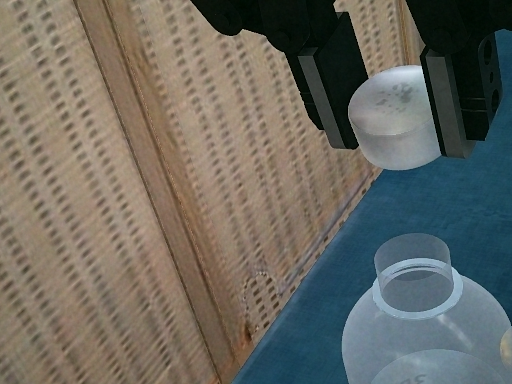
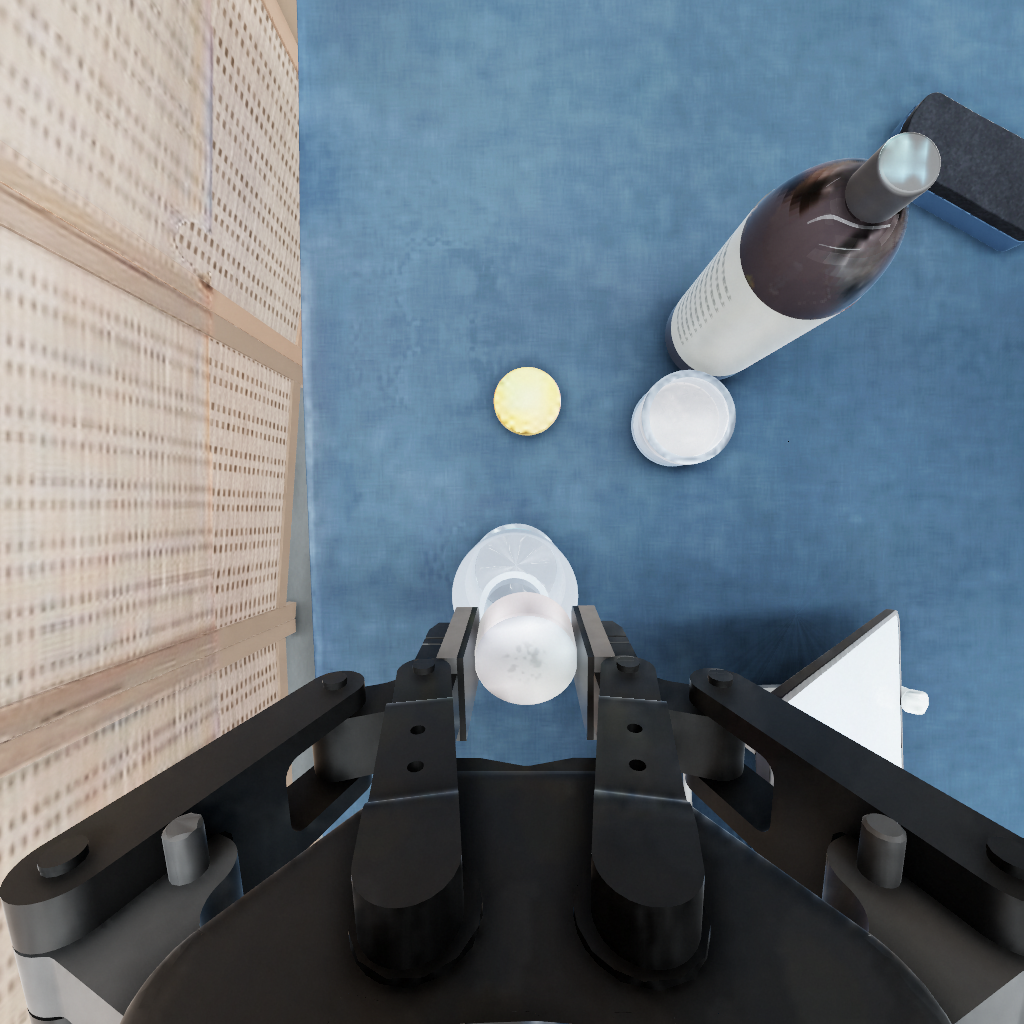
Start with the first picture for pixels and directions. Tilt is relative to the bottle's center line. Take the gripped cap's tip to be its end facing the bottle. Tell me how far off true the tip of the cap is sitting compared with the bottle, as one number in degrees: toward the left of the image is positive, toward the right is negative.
-7°
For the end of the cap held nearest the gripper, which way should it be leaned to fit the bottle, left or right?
right
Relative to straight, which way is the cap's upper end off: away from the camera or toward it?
Its upper end is off toward the camera.
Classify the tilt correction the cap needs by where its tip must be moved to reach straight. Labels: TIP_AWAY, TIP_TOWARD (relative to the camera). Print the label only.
TIP_TOWARD
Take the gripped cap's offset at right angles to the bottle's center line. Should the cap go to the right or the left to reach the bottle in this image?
The left
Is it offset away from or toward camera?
Away
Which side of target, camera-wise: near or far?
Far.
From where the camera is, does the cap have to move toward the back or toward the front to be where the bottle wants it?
front
